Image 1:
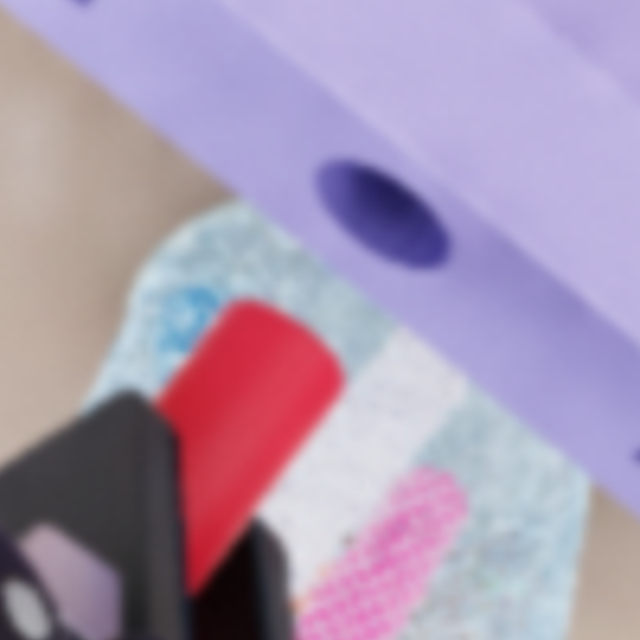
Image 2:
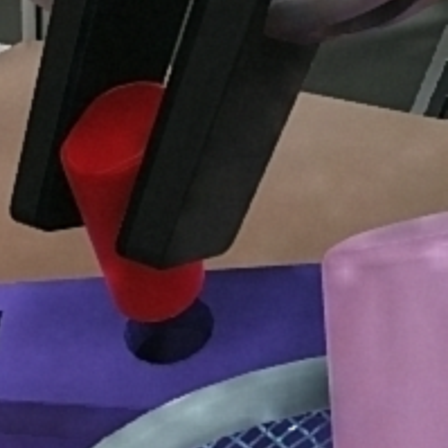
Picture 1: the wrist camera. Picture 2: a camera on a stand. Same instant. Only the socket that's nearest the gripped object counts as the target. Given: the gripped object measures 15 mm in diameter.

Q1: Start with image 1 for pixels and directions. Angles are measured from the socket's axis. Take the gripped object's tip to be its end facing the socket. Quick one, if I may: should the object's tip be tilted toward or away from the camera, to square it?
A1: Away
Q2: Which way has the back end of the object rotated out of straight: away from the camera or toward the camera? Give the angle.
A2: Away from the camera, 3.0°
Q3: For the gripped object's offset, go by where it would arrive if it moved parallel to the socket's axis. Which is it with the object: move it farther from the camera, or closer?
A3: Move it closer to the camera, 1.6 mm.
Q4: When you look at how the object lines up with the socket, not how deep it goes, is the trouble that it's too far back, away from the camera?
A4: Yes
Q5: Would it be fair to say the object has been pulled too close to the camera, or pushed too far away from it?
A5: pushed
